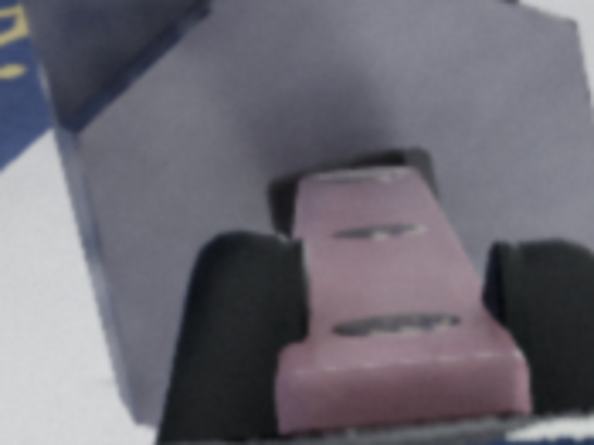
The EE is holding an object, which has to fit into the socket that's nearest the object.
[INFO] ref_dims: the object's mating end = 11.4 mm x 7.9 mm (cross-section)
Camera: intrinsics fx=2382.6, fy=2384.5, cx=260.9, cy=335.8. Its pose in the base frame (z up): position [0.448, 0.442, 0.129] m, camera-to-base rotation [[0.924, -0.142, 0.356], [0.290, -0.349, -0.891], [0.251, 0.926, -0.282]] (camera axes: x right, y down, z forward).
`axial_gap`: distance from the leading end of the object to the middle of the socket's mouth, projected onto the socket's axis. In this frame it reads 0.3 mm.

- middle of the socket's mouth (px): (358,223)
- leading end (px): (361,207)
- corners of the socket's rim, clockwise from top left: (262,176), (427,140), (453,270), (290,307)
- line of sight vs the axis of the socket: 12 deg
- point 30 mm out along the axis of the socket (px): (427,250)
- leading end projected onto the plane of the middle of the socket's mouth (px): (360,207)
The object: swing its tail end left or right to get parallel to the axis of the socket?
right
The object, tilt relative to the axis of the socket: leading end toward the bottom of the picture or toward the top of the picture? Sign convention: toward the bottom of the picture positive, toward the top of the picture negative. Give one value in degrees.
-1
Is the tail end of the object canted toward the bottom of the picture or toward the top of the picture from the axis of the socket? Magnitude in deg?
down, 1 deg
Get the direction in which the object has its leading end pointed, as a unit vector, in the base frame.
[0.40, -0.82, -0.41]
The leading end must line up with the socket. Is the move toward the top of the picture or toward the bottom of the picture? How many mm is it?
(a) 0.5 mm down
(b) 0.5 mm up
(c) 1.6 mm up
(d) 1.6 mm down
d
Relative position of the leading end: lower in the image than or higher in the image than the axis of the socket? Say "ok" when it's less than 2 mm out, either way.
ok
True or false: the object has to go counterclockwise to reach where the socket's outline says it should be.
True.
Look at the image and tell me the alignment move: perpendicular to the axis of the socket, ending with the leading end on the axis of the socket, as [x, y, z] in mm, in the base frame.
[-0.3, -0.7, 1.4]
